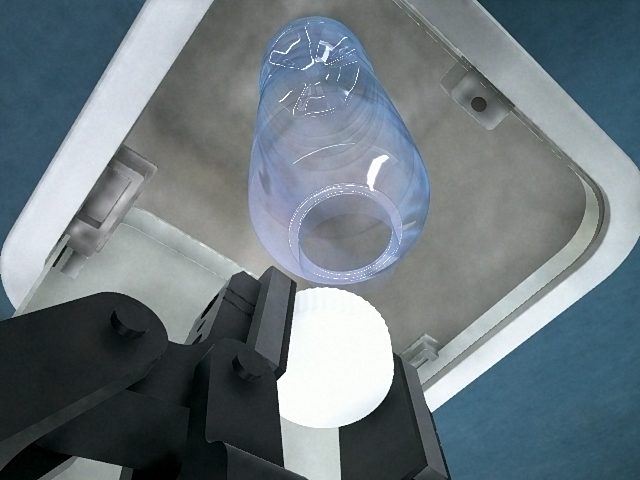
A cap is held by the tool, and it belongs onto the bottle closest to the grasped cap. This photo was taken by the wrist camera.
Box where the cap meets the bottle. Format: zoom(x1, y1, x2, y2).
zoom(110, 100, 490, 480)
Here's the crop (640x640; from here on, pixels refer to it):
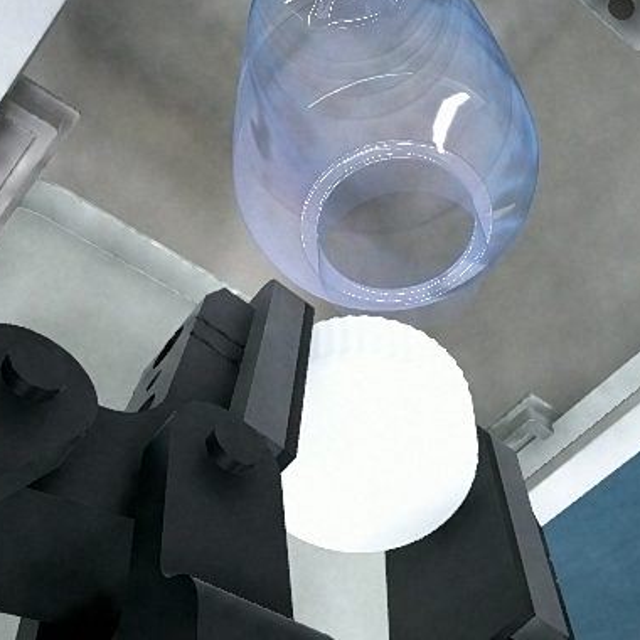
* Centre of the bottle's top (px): [397, 229]
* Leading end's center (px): [359, 414]
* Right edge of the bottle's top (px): [494, 215]
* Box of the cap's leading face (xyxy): [247, 314, 471, 505]
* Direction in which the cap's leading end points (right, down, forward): [0.01, -0.38, 0.93]
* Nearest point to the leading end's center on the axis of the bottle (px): [418, 335]
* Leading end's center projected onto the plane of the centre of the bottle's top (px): [348, 302]

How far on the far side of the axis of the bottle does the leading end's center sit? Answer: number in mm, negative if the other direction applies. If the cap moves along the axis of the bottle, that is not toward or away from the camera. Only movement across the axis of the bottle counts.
12.8

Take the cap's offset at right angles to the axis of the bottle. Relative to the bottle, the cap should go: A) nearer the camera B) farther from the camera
A

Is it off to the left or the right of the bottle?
left

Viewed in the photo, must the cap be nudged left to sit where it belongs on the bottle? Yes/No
No

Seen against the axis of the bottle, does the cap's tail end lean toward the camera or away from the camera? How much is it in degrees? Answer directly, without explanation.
11° toward

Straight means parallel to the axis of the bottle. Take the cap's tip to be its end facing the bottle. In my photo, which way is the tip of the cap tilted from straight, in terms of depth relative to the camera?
Away from the camera
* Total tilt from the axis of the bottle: 11°
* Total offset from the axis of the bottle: 15.9 mm
